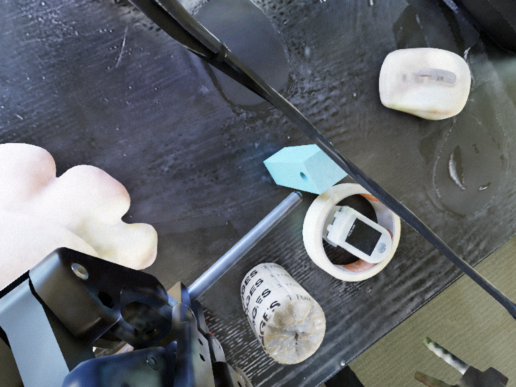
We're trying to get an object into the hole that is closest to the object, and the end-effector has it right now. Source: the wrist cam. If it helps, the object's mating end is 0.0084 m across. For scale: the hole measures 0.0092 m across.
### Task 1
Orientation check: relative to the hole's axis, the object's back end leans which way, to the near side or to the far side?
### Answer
Near side

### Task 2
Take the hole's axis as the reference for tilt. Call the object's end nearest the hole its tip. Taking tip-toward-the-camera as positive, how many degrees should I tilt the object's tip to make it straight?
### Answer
6 degrees

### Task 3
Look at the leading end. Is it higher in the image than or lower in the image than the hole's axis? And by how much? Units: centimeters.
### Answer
0.74 cm lower

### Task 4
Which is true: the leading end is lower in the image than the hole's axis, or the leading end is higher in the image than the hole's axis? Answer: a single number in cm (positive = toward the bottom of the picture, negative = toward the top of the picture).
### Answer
0.74

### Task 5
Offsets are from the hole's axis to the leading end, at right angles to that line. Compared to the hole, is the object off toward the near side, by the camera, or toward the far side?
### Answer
Toward the near side, 3.2 mm.

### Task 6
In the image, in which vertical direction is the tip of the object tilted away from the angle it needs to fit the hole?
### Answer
Up

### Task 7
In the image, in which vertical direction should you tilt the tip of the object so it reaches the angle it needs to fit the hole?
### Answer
Down
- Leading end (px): (300, 193)
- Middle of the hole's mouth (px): (304, 177)
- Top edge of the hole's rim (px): (300, 172)
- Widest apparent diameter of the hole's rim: 13 px
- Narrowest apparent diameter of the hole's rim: 4 px
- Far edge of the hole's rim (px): (302, 178)
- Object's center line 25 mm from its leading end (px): (274, 218)
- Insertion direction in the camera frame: [0.81, -0.56, 0.17]
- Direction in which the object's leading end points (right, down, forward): [0.72, -0.63, 0.29]
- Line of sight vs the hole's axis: 71°
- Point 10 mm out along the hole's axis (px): (292, 185)
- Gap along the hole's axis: 0.99 cm
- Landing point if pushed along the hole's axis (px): (311, 185)
